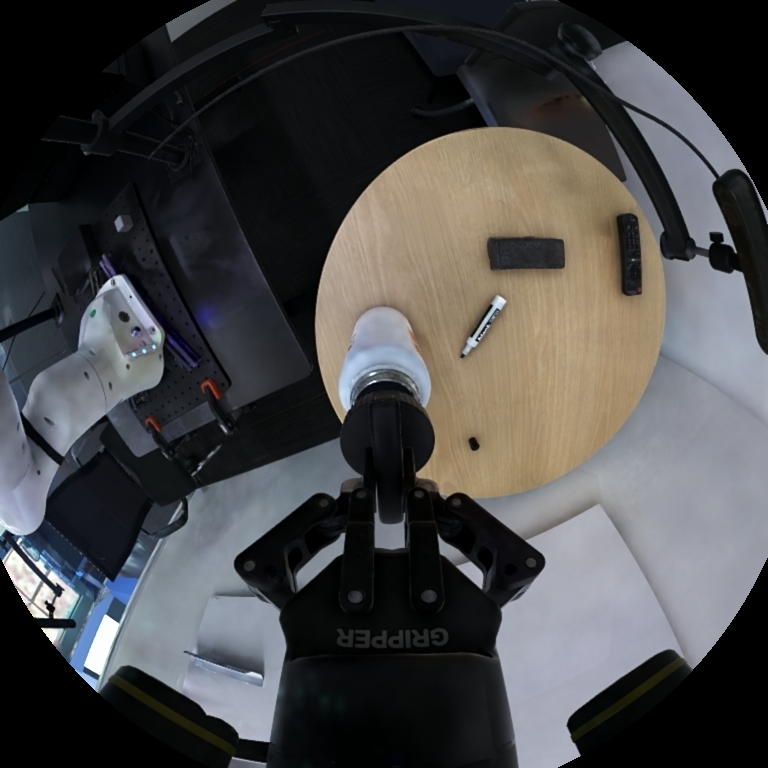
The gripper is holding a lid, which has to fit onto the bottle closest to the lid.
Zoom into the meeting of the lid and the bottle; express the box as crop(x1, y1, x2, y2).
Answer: crop(310, 360, 500, 550)
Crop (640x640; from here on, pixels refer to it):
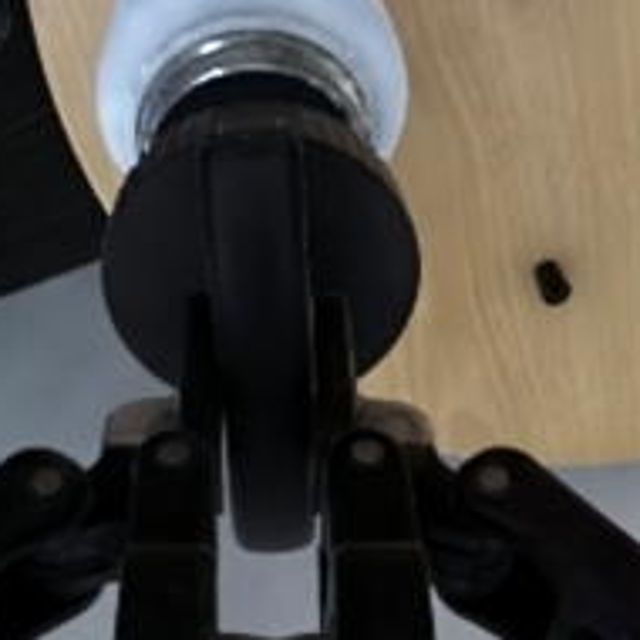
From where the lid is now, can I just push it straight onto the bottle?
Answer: No. Tilt the lid's tail end 9 degrees away from the camera, pivoting on its leading end. Then push it straight on.
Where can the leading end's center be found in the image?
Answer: (259, 237)
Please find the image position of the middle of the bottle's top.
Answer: (254, 166)
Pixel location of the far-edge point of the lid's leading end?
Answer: (264, 361)
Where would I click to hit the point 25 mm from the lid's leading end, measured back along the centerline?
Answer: (261, 291)
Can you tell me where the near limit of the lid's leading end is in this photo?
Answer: (253, 97)
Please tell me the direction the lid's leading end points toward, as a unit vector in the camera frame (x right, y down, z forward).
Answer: [-0.01, -0.30, 0.95]
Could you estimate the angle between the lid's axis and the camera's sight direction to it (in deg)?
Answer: 27 degrees
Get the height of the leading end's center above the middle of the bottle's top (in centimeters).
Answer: 3.08 cm
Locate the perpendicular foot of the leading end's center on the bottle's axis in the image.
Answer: (256, 235)
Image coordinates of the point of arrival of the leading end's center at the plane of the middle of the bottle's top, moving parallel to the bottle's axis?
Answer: (256, 168)
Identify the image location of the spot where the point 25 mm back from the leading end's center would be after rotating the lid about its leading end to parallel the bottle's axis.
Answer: (262, 306)
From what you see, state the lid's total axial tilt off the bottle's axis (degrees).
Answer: 9 degrees
